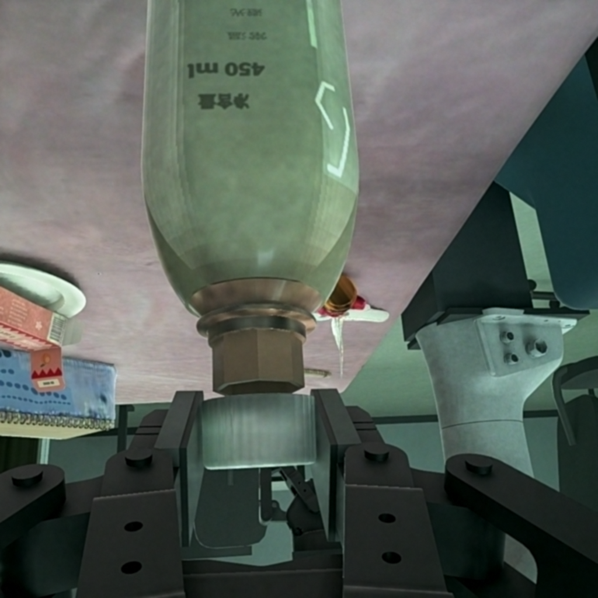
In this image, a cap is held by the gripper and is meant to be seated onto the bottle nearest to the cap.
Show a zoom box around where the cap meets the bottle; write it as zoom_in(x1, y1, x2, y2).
zoom_in(180, 340, 360, 520)
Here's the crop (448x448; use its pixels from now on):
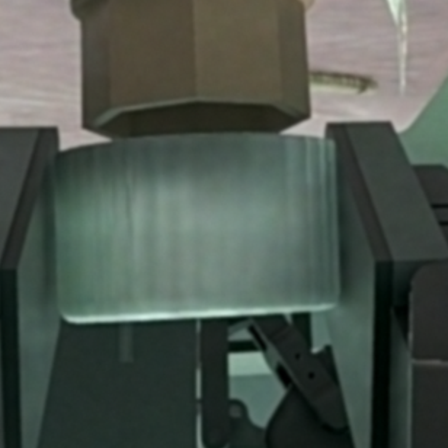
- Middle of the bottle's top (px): (197, 123)
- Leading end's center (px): (196, 149)
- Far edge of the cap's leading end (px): (197, 162)
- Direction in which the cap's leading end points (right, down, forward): [-0.05, -0.96, 0.26]
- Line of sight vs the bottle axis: 78°
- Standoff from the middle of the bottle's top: 2.7 mm
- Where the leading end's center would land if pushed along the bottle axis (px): (195, 123)
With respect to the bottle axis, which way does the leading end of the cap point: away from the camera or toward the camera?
Toward
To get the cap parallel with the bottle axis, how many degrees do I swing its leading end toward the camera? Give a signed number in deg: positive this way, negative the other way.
-5
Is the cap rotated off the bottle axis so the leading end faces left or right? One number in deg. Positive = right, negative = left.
0
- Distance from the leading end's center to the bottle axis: 0.2 mm
